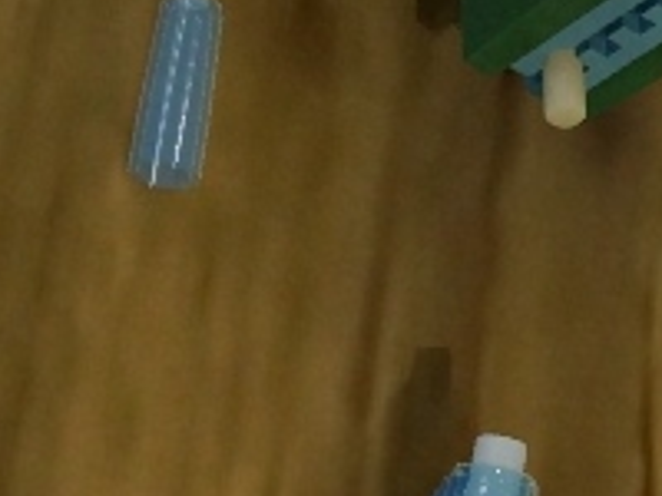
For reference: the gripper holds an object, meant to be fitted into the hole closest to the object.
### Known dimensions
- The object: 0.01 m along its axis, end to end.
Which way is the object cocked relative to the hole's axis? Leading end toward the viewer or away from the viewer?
toward
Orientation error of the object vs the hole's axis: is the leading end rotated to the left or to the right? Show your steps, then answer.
Leading end at (565, 117)
10 mm back along its center line: (559, 23)
If it were straight, that would be at (585, 10)
The difference has a component of 23.2 px to the left
At about 11.45 px/mm, that's 23.2 / 11.45 = 2.0 mm
Its rear end leans asin(2.0 / 10) = 12° that way, so its leading end points to the right
So: right
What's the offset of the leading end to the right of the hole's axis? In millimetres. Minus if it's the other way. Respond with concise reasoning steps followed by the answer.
Leading end at (565, 117), hole at (501, 442)
Gap along the axis ≈ 29.7 mm
Pushed straight in, it lands at (502, 446)
Its miss has a component of 1.3 px to the right
Scale that way ≈ 12.01 px/mm
Offset = 1.3 / 12.01 = 0.1 mm
So: 0.1
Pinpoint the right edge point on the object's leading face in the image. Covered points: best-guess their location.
(586, 118)
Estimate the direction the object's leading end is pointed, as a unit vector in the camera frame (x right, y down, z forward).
[0.05, 0.90, -0.43]
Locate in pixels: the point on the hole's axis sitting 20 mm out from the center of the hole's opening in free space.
(545, 217)
